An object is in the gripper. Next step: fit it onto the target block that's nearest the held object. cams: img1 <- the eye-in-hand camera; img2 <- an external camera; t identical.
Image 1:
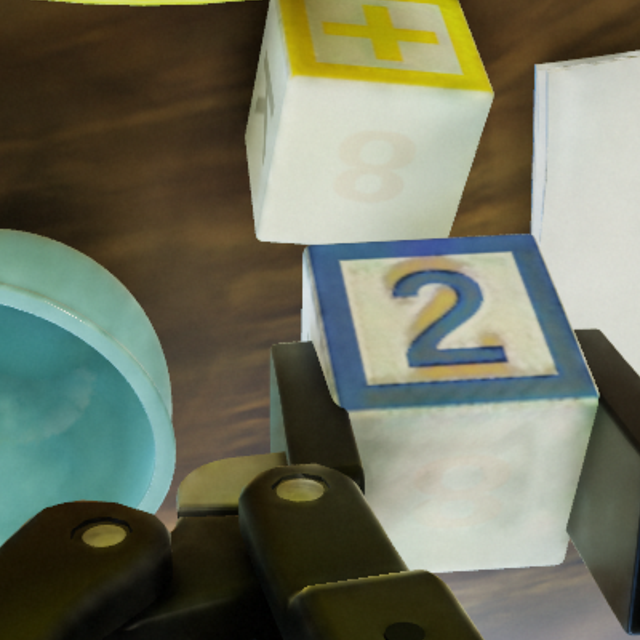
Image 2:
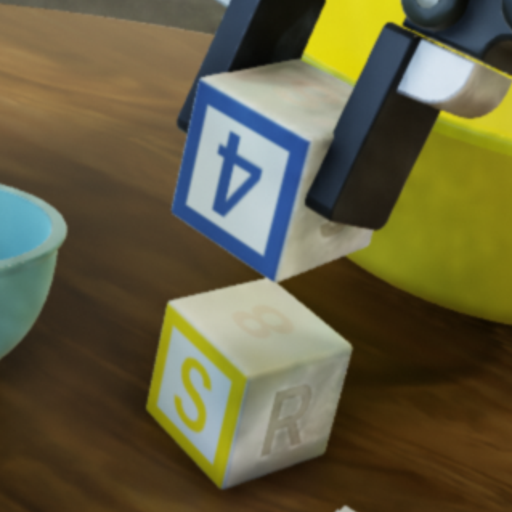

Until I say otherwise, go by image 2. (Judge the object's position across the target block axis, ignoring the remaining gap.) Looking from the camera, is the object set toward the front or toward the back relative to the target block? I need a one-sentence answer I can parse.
It is set toward the front.
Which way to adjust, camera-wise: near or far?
Far.
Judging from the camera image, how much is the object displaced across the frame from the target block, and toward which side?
2.2 mm toward the left
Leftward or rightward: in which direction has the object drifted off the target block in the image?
Leftward
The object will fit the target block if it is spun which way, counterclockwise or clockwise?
clockwise
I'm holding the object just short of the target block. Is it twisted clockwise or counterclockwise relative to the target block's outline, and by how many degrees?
Counterclockwise, 9 degrees.
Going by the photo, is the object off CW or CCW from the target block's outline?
It's off 9° CCW.
